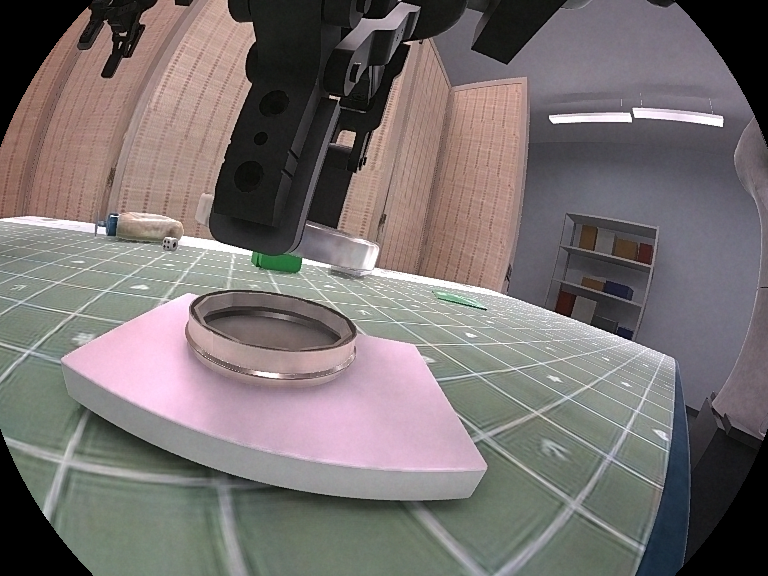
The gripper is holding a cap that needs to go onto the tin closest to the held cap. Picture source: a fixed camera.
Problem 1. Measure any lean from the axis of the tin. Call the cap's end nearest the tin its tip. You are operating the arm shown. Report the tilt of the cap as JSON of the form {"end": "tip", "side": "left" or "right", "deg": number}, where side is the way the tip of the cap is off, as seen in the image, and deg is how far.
{"end": "tip", "side": "left", "deg": 5}
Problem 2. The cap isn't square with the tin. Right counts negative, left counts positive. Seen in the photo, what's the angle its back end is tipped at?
-5°
